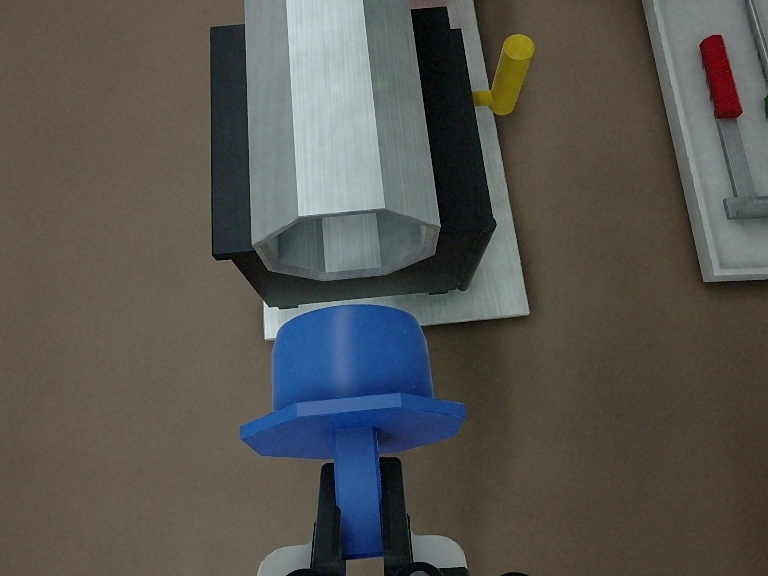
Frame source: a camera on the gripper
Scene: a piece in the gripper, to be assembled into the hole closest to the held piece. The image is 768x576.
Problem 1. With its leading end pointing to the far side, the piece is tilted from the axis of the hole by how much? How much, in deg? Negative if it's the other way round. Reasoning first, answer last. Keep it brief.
If it were straight, the piece would be seen about 77° from end-on
It's seen about 68° from end-on
Its tail end leans 77 - 68 = 9° to the near side, so its leading end points to the far side
Answer: 9
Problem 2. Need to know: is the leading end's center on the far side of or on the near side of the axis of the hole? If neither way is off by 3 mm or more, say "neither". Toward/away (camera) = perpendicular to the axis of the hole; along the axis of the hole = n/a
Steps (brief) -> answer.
Leading end at (348, 333), hole at (349, 250)
Gap along the axis ≈ 26.6 mm
Pushed straight in, it lands at (342, 256)
Its miss has a component of 5.2 px to the far side
Scale that way ≈ 1.09 px/mm
Offset = 5.2 / 1.09 = 4.8 mm
Answer: Far side
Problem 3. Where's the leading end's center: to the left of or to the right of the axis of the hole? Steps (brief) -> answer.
Leading end at (348, 333), hole at (349, 250)
Gap along the axis ≈ 26.6 mm
Pushed straight in, it lands at (342, 256)
Its miss has a component of 7.2 px left
Scale that way ≈ 3.03 px/mm
Offset = 7.2 / 3.03 = 2.4 mm
Answer: Left
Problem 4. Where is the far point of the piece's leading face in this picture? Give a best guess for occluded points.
(351, 357)
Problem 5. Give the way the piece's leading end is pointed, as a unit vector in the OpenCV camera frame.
[-0.10, -0.89, 0.44]
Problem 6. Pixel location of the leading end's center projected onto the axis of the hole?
(356, 329)
